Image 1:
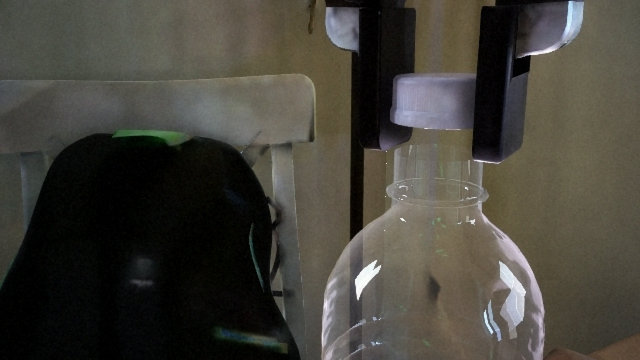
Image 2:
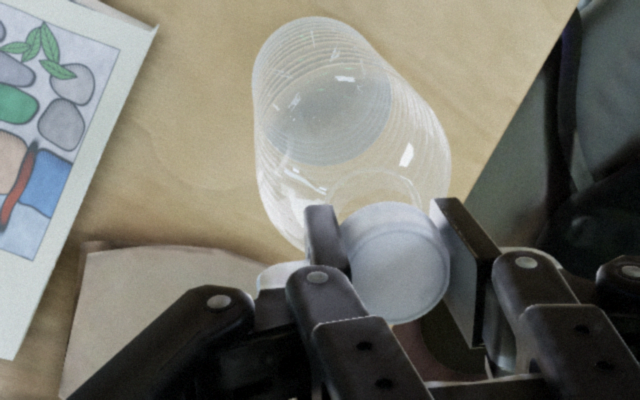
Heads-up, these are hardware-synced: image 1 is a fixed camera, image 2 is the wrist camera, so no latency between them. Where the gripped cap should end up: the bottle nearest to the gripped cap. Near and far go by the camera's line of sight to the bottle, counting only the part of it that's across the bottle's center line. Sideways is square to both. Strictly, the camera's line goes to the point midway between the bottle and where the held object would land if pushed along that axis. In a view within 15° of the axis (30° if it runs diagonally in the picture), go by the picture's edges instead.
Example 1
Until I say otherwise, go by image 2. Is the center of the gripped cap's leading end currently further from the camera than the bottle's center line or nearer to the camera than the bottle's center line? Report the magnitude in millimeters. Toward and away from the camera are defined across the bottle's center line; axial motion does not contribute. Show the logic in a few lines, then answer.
Image 2: leading end at (385, 254), bottle at (372, 216)
Image 1: leading end at (442, 121), bottle at (436, 187)
Let g be the gap along the axis, d the offset away from image 2's camera, and s the offset to the right in image 2
s ≈ -0.8 mm
In image 2 it looks 9.7 mm out along the axis: 0.43 g + 0.9 d = 9.7
In image 1 it looks 17.9 mm out along the axis: 0.97 g + 0.25 d = 17.9
Solving: g = 17.9 mm, d = 2.2 mm
Final answer: 2.2 mm further
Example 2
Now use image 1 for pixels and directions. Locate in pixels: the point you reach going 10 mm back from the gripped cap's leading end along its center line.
(444, 83)
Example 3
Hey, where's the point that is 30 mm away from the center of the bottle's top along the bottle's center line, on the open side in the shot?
(441, 76)
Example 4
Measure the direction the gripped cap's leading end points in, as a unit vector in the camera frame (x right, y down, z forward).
[0.01, 0.97, 0.25]
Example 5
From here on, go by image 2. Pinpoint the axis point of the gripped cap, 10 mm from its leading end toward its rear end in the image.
(393, 273)
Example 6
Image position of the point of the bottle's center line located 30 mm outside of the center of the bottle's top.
(395, 268)
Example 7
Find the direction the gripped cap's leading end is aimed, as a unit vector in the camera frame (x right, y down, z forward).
[-0.10, -0.37, 0.92]
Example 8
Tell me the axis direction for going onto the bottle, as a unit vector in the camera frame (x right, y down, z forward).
[-0.10, -0.37, 0.92]
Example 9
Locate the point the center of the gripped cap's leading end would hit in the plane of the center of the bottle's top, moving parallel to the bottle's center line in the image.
(372, 224)
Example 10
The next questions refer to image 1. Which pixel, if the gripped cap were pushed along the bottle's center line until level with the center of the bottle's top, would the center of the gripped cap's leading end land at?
(439, 185)
